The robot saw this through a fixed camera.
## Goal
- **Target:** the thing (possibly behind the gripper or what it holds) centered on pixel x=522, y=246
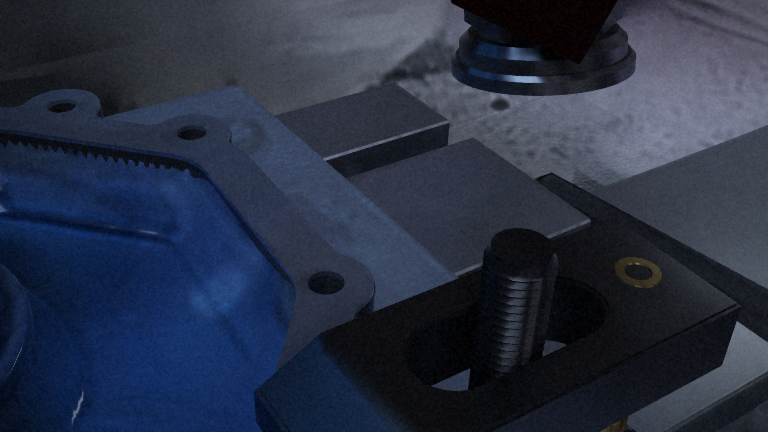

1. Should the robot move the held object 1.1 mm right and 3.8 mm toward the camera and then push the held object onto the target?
No. Swing the held object's upper end 7° right and 8° toward the camera, pivoting on its leading end. Then make that move, and slide it straight on.
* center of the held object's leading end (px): (542, 67)
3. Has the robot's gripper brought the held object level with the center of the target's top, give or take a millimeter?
no
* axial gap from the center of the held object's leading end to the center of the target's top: 36.6 mm
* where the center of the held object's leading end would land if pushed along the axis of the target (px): (518, 234)
